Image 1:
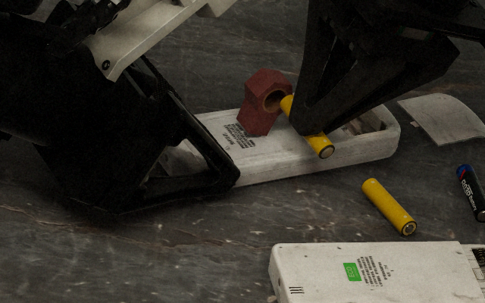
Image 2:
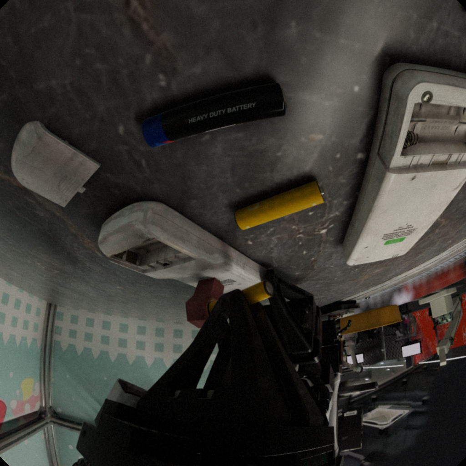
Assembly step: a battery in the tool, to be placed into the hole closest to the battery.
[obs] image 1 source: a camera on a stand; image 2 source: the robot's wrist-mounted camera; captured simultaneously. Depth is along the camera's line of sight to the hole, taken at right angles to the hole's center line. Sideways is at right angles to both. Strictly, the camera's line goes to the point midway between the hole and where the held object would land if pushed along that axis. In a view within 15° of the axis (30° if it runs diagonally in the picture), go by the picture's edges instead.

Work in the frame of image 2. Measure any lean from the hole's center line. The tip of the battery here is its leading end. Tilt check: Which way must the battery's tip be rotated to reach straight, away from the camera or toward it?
The tip must be rotated 3° toward the camera.
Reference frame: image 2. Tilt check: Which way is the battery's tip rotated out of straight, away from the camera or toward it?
The tip is rotated 3° away from the camera.
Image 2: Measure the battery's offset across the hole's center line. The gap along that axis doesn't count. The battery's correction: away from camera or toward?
Away from the camera.
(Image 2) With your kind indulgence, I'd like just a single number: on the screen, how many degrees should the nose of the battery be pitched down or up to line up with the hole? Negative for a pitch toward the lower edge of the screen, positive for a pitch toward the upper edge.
+11°
